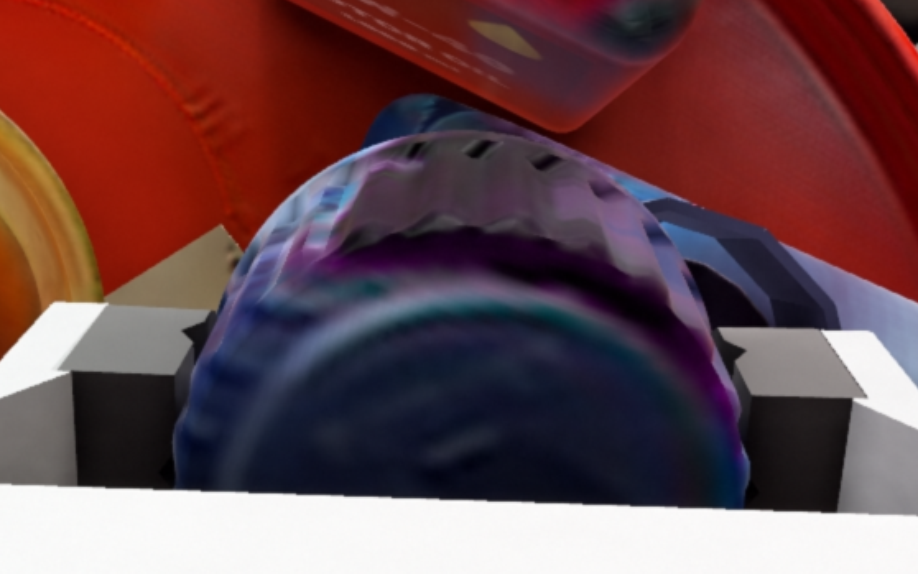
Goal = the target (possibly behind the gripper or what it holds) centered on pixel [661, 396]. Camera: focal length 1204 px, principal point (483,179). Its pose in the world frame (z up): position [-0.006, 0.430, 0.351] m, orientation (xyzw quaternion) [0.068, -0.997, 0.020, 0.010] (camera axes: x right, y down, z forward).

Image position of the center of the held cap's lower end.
(462,370)
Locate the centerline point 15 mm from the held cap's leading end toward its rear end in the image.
(461,439)
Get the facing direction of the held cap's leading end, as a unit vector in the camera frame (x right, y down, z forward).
[-0.01, -0.24, 0.97]
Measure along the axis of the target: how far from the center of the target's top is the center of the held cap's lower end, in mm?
Hard to tell when looking along the axis: roughly 3 to 17 mm. A look from the side would settle it.
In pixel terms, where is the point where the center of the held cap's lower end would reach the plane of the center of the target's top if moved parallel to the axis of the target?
(462,359)
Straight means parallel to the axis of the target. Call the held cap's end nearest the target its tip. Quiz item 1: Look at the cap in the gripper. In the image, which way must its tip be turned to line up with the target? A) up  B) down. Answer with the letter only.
B
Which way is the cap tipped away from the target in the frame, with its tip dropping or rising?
rising
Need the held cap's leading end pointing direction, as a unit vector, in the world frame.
[0.03, -0.28, -0.96]
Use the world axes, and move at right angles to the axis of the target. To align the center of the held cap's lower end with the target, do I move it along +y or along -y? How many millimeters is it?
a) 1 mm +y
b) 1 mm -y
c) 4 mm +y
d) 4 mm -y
a
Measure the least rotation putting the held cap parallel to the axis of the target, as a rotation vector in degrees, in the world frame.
[16, 2, 0]
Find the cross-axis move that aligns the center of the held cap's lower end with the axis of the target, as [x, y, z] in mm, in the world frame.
[-21.7, 1.0, 0.0]
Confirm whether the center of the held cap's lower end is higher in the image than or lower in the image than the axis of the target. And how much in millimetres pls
4 mm higher
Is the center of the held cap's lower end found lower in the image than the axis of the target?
No
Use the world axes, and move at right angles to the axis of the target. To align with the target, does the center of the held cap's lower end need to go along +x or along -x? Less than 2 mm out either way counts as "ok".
-x
